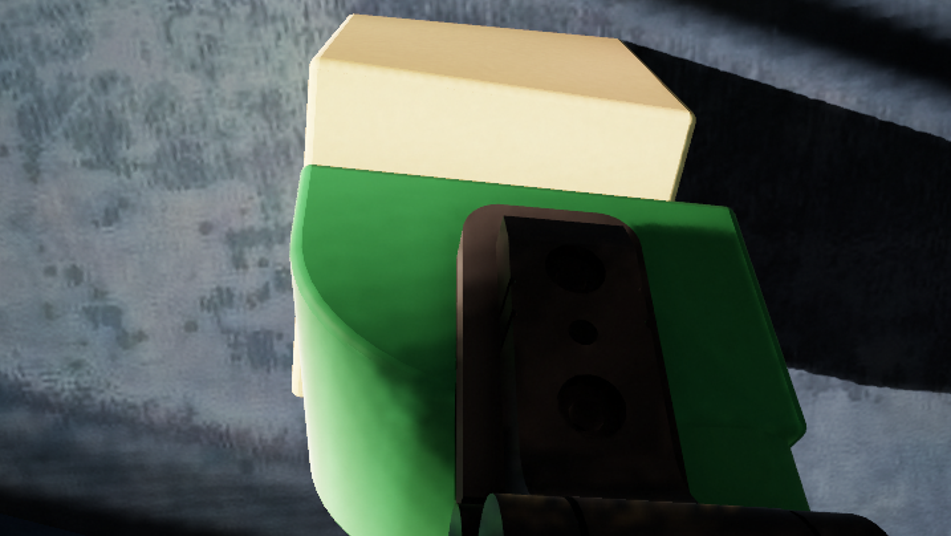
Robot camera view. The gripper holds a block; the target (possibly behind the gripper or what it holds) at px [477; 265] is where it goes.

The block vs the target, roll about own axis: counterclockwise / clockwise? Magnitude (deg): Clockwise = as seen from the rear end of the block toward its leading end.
counterclockwise, 1°
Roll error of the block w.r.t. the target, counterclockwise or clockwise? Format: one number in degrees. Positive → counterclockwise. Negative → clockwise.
1
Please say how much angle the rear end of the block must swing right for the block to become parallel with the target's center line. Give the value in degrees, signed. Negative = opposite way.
3
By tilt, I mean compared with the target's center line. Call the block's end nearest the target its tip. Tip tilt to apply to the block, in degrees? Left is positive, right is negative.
+3°
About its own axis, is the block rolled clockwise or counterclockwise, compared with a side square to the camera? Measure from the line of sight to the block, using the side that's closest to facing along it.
clockwise
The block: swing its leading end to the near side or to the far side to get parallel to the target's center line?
far side
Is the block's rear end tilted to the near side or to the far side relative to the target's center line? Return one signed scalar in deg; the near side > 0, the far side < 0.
-25
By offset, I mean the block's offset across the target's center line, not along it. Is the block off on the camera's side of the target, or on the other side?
the other side
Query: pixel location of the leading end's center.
(492, 313)
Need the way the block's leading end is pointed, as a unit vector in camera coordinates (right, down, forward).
[-0.01, -0.78, 0.62]
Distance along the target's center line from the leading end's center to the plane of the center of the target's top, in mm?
18 mm
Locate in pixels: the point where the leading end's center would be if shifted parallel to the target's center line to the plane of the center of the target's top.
(485, 267)
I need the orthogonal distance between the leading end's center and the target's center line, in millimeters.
2 mm
